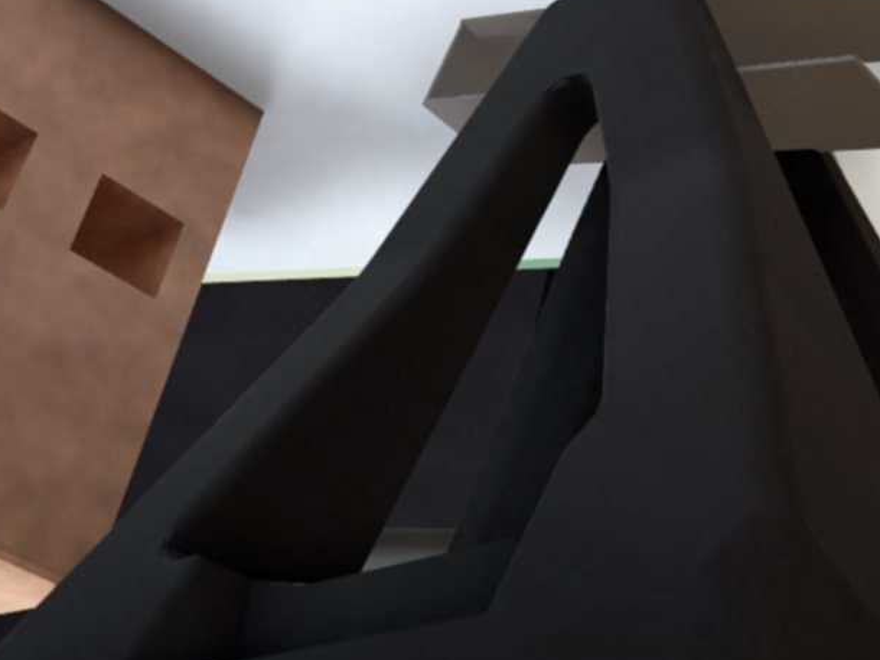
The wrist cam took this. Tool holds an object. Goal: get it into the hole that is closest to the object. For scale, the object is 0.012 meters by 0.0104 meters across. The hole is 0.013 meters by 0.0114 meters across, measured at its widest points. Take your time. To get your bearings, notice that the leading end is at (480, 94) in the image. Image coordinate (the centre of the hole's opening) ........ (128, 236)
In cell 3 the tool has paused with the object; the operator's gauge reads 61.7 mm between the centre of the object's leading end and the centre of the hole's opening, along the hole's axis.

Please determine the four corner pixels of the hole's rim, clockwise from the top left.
(102, 173), (184, 223), (155, 299), (69, 249)
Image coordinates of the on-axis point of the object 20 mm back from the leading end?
(620, 81)
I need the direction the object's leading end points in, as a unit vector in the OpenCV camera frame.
[-0.67, 0.06, 0.74]
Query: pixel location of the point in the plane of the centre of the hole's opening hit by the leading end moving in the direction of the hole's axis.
(150, 242)
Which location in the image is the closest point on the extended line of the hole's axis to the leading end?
(457, 84)
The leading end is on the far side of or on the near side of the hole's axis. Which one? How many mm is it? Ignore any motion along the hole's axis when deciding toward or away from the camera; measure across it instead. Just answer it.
2.6 mm to the far side
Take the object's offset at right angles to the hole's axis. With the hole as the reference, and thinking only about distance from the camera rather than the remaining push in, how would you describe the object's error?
Further from the camera than the target
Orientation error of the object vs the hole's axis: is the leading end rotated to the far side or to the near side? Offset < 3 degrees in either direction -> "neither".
far side
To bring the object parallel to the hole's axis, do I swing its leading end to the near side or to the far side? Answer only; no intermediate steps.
near side
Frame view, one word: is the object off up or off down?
down
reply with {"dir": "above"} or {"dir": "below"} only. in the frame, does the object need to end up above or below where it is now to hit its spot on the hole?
{"dir": "above"}
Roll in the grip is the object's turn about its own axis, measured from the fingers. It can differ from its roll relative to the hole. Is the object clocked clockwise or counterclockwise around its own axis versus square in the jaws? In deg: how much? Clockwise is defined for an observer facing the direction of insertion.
0.6 degrees counterclockwise
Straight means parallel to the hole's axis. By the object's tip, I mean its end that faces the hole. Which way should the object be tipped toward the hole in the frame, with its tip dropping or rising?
dropping
